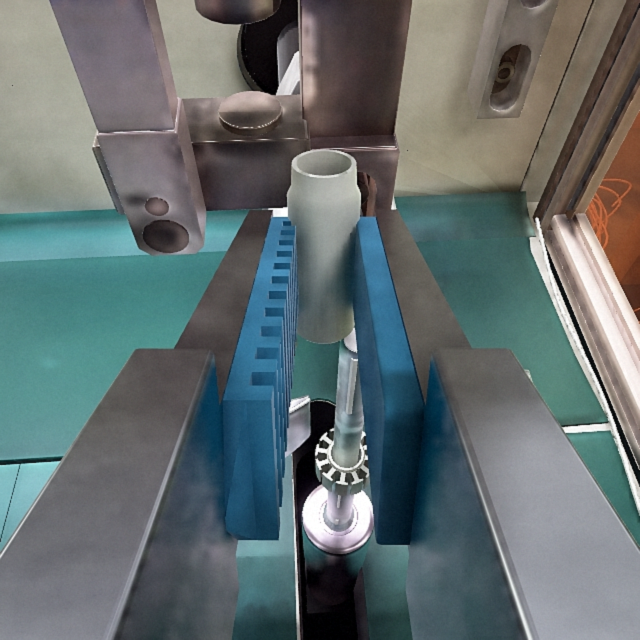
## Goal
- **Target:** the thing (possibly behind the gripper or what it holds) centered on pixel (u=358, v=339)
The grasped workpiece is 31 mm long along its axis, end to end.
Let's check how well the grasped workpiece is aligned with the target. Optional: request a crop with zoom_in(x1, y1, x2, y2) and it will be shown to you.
zoom_in(150, 130, 450, 430)
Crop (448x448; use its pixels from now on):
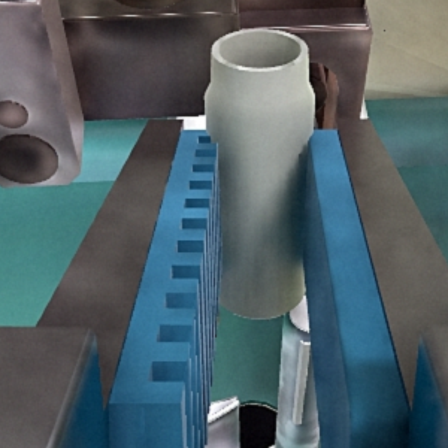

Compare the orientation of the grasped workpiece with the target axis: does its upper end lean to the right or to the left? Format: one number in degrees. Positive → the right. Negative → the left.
-2

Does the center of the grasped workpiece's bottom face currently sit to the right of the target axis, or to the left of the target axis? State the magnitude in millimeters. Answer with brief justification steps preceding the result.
Leading end at [259, 290], target at [311, 312]
Gap along the axis ≈ 11.5 mm
Pushed straight on, it lands at [258, 340]
Its miss has a component of 51.3 px to the left
Scale that way ≈ 7.58 px/mm
Offset = 51.3 / 7.58 = 6.8 mm
Answer: left, 6.8 mm

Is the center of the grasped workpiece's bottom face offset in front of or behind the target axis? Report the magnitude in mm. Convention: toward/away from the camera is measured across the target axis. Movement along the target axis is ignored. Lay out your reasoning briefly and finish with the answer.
Leading end at [259, 290], target at [311, 312]
Gap along the axis ≈ 11.5 mm
Pushed straight on, it lands at [258, 340]
Its miss has a component of 32.2 px toward the viewer
Scale that way ≈ 6.39 px/mm
Offset = 32.2 / 6.39 = 5.0 mm
Answer: in front, 5.0 mm

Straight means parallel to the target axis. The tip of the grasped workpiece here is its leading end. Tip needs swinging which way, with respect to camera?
Away from the camera.

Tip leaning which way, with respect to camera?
Toward the camera.

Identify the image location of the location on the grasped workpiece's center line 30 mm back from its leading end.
[259, 54]

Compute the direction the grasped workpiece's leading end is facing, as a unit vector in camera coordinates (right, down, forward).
[0.00, 0.76, 0.65]

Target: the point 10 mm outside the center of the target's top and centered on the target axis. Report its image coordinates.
[316, 267]

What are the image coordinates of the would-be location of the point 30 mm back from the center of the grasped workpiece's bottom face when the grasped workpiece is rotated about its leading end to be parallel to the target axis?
[263, 98]

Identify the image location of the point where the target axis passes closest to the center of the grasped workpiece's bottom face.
[317, 260]

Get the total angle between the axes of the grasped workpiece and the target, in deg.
14°
